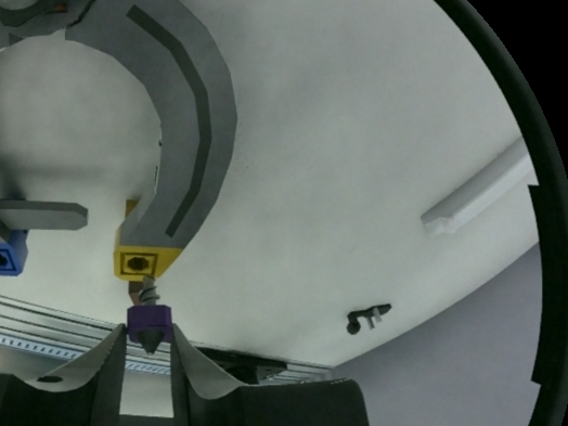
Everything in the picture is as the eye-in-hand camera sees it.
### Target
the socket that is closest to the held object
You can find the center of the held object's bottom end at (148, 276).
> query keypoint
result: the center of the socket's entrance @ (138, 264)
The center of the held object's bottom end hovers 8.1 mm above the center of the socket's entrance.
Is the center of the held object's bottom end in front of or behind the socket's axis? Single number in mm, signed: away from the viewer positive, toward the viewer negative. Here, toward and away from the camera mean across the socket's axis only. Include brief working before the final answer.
Leading end at (148, 276), socket at (138, 264)
Gap along the axis ≈ 8.1 mm
Pushed straight in, it lands at (148, 264)
Its miss has a component of 0.8 px toward the viewer
Scale that way ≈ 1.12 px/mm
Offset = 0.8 / 1.12 = 0.7 mm
Answer: -0.7
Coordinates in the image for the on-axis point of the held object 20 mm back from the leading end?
(149, 309)
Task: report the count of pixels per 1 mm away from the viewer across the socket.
1.1
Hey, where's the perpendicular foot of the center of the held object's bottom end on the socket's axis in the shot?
(138, 276)
